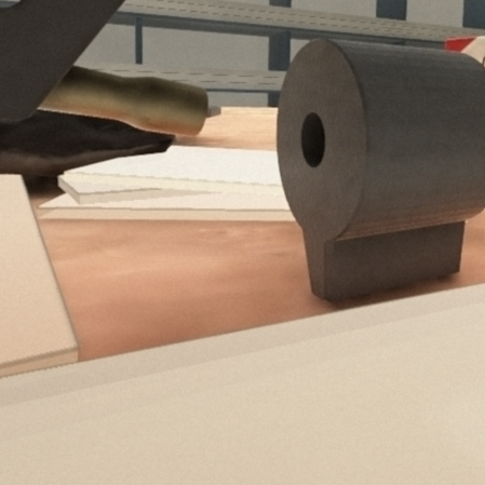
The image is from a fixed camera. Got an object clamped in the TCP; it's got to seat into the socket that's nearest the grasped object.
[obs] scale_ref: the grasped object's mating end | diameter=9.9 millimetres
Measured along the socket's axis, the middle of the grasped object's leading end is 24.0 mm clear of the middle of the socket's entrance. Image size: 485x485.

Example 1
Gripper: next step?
Swing the object's tail end 10° toward the bottom of the picture and 8° to the far side, pivoting on its leading end. Shift the object 6 mm toward the bottom of the picture and 1 mm to the near side. Then guide it straight in.
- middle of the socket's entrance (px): [312, 140]
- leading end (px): [199, 112]
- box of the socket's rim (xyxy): [300, 112, 325, 167]
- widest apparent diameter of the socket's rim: 56 px
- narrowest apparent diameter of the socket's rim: 24 px
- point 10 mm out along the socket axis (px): [269, 141]
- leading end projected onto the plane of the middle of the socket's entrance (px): [309, 112]
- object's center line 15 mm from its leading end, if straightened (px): [114, 112]
